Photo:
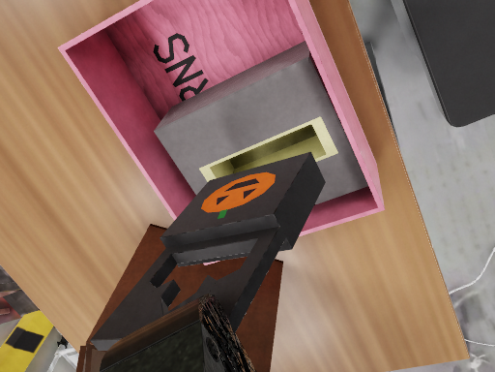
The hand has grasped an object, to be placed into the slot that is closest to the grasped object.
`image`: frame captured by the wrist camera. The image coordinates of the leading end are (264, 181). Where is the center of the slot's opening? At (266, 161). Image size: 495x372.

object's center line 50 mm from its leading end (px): (222, 240)
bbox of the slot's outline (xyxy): [209, 123, 326, 194]
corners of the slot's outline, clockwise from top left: (209, 167), (311, 123), (326, 154), (226, 194)
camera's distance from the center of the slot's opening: 27.3 cm
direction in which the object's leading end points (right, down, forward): [0.39, -0.53, 0.76]
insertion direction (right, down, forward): [0.14, -0.52, 0.84]
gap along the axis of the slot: 30.4 mm
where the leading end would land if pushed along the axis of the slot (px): (270, 154)
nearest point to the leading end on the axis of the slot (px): (259, 188)
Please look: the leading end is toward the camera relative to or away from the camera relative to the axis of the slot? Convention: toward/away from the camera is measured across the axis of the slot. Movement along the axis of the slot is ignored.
toward
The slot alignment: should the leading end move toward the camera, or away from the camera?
away
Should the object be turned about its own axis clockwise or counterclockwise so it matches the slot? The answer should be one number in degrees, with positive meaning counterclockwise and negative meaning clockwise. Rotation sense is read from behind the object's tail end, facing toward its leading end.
0.2
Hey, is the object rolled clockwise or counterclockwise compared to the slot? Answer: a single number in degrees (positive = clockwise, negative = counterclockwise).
0.2
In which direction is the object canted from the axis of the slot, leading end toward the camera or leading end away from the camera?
toward
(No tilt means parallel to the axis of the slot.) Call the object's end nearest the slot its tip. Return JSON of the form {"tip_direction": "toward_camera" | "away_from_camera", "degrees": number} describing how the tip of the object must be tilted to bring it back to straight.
{"tip_direction": "away_from_camera", "degrees": 5.6}
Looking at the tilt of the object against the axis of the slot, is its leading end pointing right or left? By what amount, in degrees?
right, 13.7°
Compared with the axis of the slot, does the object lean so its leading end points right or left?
right
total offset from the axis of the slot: 5.1 mm
